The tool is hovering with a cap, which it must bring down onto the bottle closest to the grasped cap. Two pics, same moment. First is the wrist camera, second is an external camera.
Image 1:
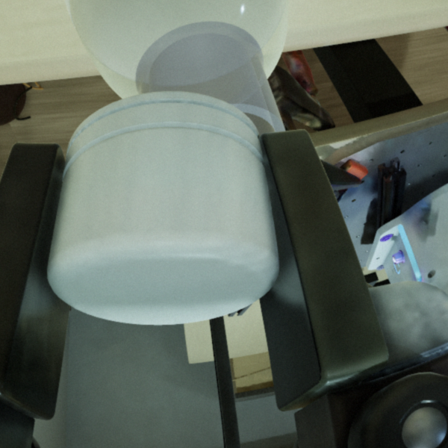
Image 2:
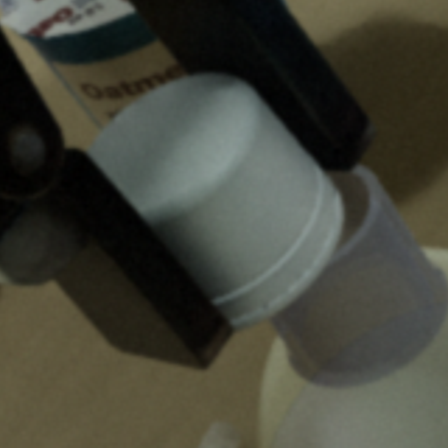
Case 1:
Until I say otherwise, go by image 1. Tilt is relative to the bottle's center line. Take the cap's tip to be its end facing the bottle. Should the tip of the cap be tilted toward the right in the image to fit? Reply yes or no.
no
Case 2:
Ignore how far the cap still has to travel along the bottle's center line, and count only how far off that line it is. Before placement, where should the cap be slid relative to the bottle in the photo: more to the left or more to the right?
It should be slid more to the right.
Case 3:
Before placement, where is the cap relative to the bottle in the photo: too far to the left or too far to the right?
It's too far to the left.
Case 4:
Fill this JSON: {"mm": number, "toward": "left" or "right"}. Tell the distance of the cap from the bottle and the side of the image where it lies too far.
{"mm": 8.6, "toward": "left"}
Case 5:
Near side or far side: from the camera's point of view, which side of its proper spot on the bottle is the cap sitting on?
Near side
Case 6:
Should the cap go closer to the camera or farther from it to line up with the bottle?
Farther
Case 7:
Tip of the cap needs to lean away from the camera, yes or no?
No
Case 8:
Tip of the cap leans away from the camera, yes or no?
Yes
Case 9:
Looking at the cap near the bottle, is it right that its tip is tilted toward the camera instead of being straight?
No
